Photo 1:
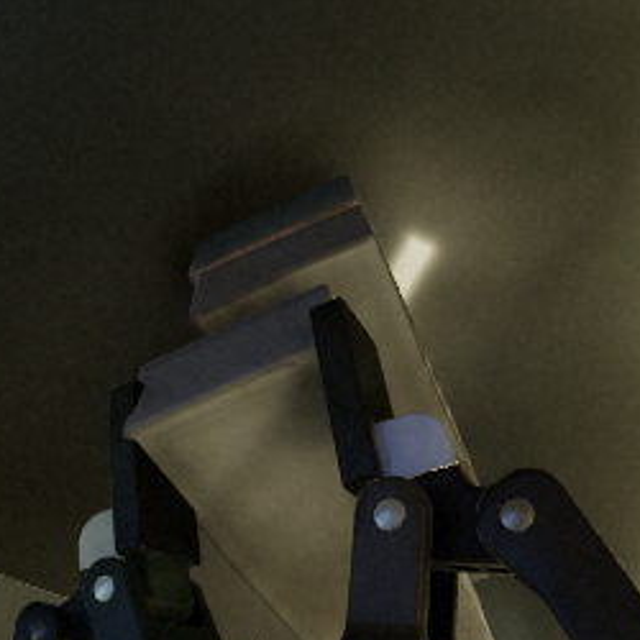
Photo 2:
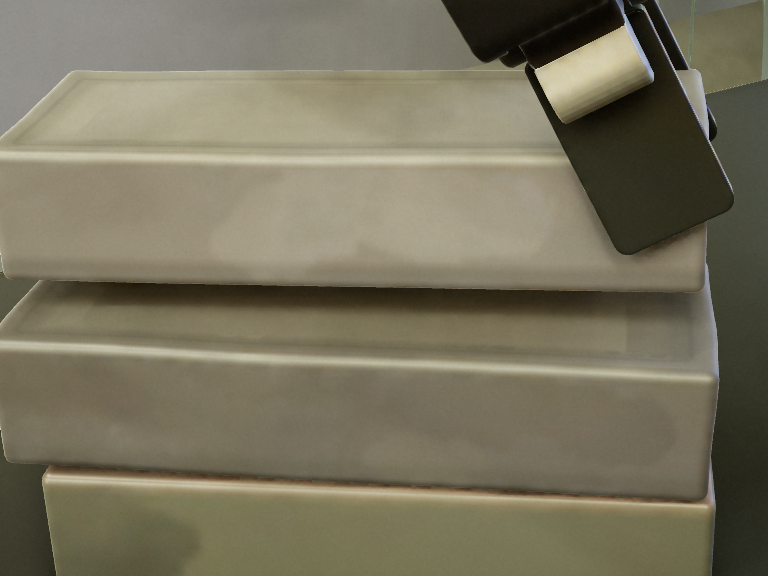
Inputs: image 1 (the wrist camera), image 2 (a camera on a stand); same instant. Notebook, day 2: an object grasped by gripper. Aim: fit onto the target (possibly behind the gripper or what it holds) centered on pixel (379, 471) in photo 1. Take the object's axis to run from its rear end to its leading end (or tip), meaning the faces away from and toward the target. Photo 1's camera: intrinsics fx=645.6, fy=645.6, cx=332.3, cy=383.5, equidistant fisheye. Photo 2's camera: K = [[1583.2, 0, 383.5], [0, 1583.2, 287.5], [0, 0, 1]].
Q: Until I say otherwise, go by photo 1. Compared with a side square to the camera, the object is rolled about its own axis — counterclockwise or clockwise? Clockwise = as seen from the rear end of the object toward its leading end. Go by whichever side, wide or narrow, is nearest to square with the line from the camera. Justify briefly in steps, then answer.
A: Across its leading end, its midline runs from x=263, y=535 to x=421, y=475
Square to the camera, that would run from x=255, y=519 to x=425, y=492
So it's rolled about 17° counterclockwise
Answer: counterclockwise
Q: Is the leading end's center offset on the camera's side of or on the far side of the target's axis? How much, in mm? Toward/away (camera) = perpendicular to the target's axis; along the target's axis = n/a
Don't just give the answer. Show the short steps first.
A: Photo 1: leading end at x=340, y=506, target at x=379, y=471
Photo 2: leading end at x=362, y=235, target at x=357, y=299
Let g be the gap along the axis, d the offset away from photo 1's camera, and s the offset to the right in photo 1
s ≈ -12.3 mm
In photo 1 it looks 7.4 mm out along the axis: 0.67 g + 0.74 d + 0.04 s = 7.4
In photo 2 it looks 1.7 mm across the axis (right is positive): -0.91 d - 0.42 s = 1.7
Solving: g = 7.6 mm, d = 3.8 mm
Answer: 3.8 mm to the far side
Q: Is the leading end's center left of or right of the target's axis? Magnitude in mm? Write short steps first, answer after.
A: Leading end at x=340, y=506, target at x=379, y=471
Gap along the axis ≈ 7.5 mm
Pushed straight on, it lands at x=338, y=488
Its miss has a component of 43.5 px left
Scale that way ≈ 3.53 px/mm
Offset = 43.5 / 3.53 = 12.3 mm
Answer: 12.3 mm left
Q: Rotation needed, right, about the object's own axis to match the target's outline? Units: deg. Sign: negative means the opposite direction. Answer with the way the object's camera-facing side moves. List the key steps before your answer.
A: Across its leading end, its midline runs from x=263, y=535 to x=421, y=475
Matched to the target, that would run from x=263, y=534 to x=421, y=476
So it's rolled about 1° left
Answer: 1
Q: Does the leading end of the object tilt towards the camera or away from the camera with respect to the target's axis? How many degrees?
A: 0°
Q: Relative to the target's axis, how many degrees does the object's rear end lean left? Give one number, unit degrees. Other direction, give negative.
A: -1
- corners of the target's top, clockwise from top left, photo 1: x=185, y=316, x=379, y=233, x=508, y=571, x=377, y=616
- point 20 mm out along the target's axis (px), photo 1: x=390, y=521
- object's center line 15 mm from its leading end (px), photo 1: x=346, y=546
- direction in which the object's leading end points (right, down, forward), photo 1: [-0.10, -0.55, 0.83]
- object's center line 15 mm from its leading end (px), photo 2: x=358, y=163
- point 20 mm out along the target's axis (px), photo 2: x=351, y=200
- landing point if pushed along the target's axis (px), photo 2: x=364, y=270
